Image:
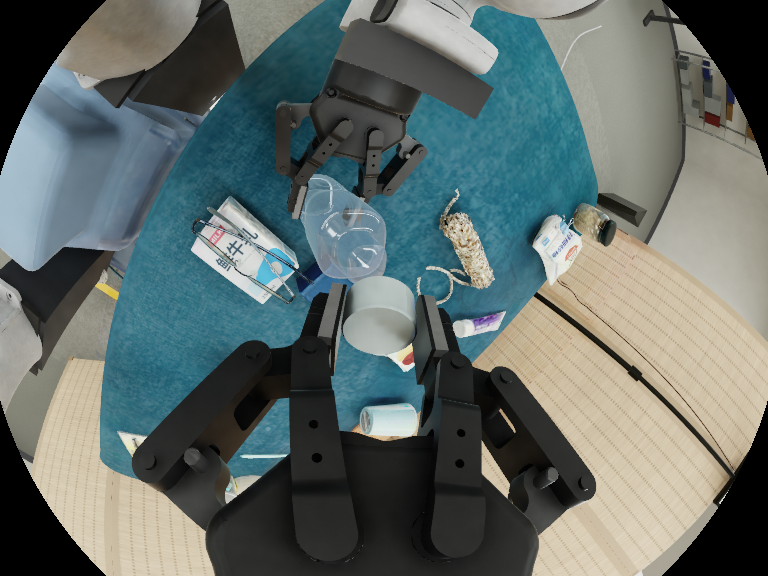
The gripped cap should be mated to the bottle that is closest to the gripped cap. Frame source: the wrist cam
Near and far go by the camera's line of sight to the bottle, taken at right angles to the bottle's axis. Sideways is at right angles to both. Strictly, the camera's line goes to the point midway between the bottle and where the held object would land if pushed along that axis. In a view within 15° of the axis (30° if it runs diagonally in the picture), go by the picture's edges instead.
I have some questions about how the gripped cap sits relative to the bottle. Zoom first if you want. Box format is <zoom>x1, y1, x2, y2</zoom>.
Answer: <zoom>300, 230, 450, 380</zoom>
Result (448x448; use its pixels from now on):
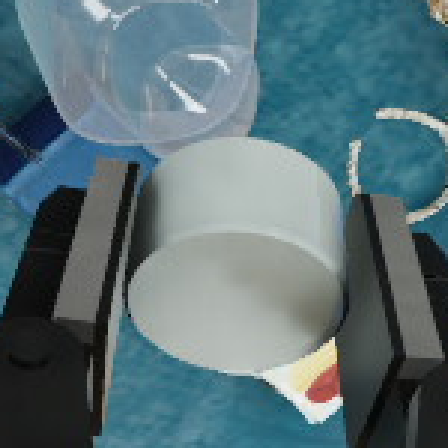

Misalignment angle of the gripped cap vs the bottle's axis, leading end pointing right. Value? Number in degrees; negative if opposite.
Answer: 25

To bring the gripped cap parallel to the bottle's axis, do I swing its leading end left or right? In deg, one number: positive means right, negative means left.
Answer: -25
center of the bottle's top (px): (200, 104)
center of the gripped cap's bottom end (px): (239, 220)
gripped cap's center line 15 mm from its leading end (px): (236, 291)
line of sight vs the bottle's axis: 34°
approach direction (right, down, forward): [-0.39, -0.51, 0.76]
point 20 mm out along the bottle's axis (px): (238, 153)
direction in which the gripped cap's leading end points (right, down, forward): [0.02, -0.67, 0.75]
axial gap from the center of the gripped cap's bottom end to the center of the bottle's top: 38 mm
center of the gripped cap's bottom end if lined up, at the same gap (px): (280, 207)
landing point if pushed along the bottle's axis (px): (166, 113)
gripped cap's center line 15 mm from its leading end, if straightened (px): (278, 276)
